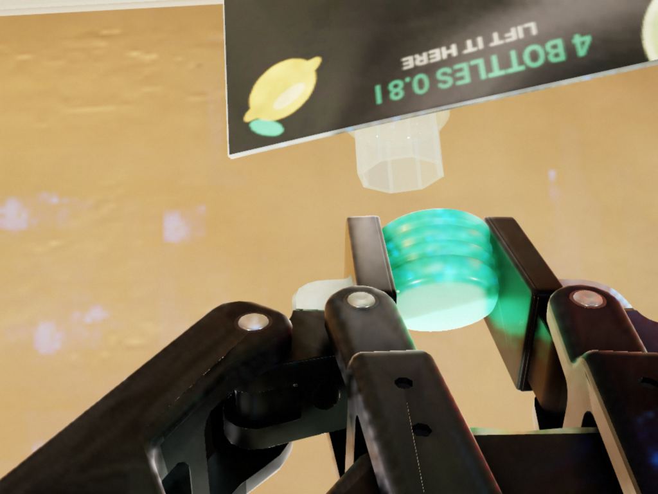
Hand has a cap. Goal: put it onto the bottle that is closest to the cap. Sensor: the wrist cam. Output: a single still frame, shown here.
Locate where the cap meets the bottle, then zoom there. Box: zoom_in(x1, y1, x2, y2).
zoom_in(260, 100, 570, 410)
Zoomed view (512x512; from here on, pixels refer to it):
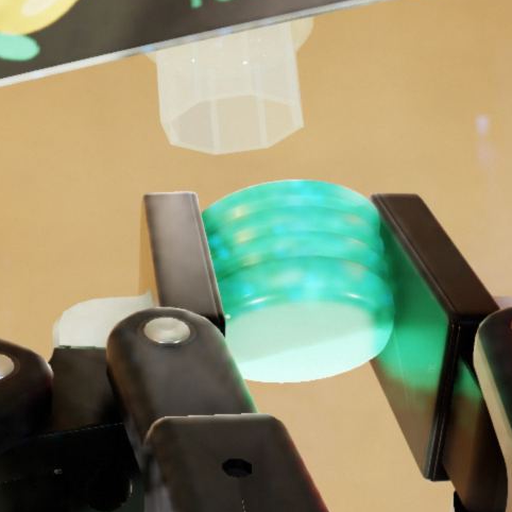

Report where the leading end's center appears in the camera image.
(283, 230)

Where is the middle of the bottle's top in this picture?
(232, 123)

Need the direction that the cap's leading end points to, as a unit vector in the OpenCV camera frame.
[-0.03, -0.85, 0.53]

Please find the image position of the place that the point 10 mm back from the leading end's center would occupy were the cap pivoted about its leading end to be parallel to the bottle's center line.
(290, 302)

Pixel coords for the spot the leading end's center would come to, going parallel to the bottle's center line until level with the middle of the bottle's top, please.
(271, 114)

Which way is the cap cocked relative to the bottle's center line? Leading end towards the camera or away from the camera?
Away

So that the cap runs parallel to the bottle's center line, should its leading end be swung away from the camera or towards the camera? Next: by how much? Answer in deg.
11 deg towards

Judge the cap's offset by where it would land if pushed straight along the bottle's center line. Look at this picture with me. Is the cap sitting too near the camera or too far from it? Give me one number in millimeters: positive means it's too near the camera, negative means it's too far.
+1.7 mm

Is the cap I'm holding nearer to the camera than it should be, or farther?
It's nearer than it should be.

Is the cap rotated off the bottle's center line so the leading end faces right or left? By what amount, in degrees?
1 deg left

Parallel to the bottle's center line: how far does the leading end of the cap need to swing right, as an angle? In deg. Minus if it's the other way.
+1
